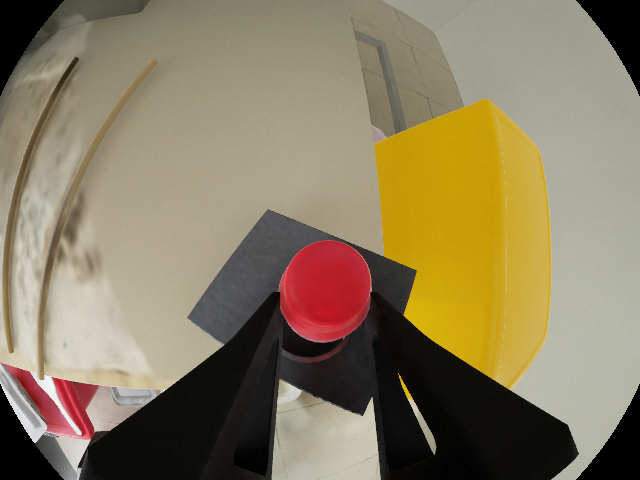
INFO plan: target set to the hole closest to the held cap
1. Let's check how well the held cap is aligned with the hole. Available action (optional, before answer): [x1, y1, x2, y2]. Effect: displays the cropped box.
[210, 200, 400, 390]
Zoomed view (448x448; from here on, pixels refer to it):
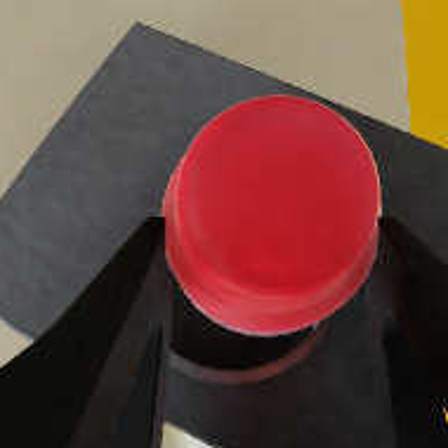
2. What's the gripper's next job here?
Swing the held cap's back end 8 deg to the far side, pivoting on its leading end. Move the held cap 5.6 mm left and 5.3 mm to the near side. Then slide it straight in.
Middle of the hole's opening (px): (233, 271)
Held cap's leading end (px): (267, 238)
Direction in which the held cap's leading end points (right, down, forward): [-0.03, 0.45, 0.89]
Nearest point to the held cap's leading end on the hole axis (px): (233, 265)
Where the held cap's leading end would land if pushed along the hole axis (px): (266, 245)
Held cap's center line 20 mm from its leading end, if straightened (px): (273, 191)
